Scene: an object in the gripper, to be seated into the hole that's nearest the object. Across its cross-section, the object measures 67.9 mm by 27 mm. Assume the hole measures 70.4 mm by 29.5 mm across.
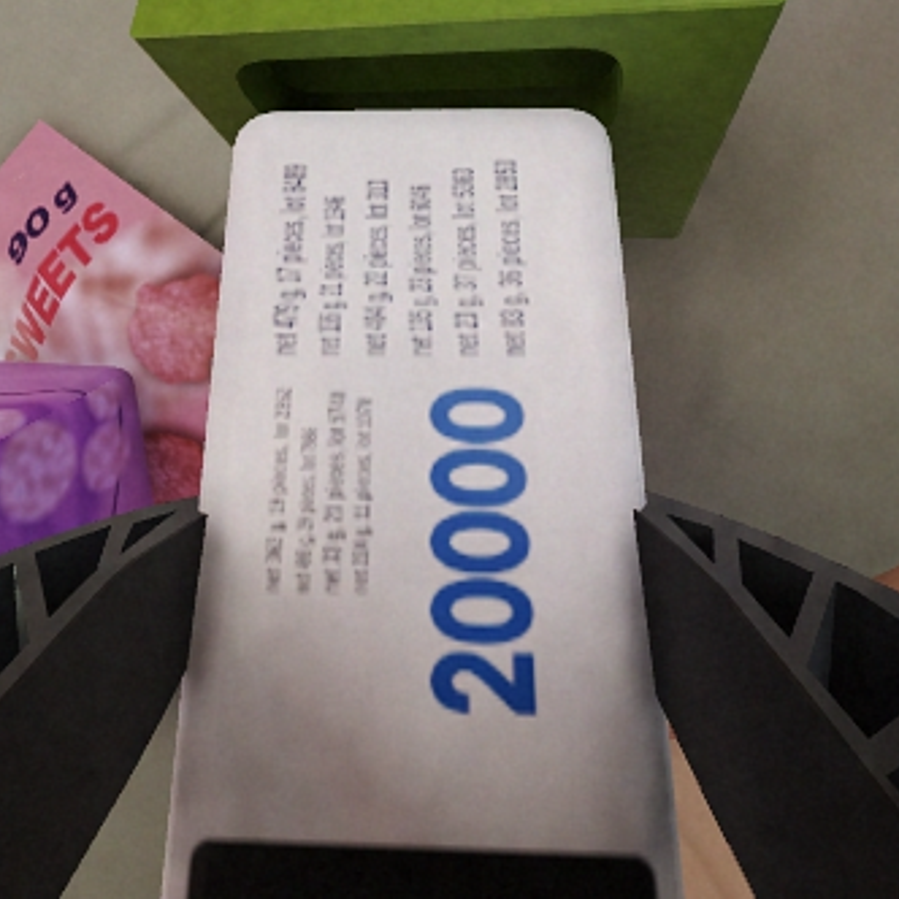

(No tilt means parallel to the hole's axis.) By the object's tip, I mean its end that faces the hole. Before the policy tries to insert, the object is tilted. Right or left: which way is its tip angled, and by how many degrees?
Left, 5 degrees
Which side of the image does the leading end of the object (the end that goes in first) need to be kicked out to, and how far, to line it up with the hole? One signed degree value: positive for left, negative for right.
-5°
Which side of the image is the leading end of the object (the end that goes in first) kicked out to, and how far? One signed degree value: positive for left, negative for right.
5°
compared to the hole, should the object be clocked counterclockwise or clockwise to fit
counterclockwise
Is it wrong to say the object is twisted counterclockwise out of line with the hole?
Yes
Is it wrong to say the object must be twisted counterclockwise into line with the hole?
No
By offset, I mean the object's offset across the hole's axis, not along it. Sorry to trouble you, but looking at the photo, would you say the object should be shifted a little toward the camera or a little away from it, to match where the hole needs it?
toward
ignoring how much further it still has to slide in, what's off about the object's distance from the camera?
it's too far
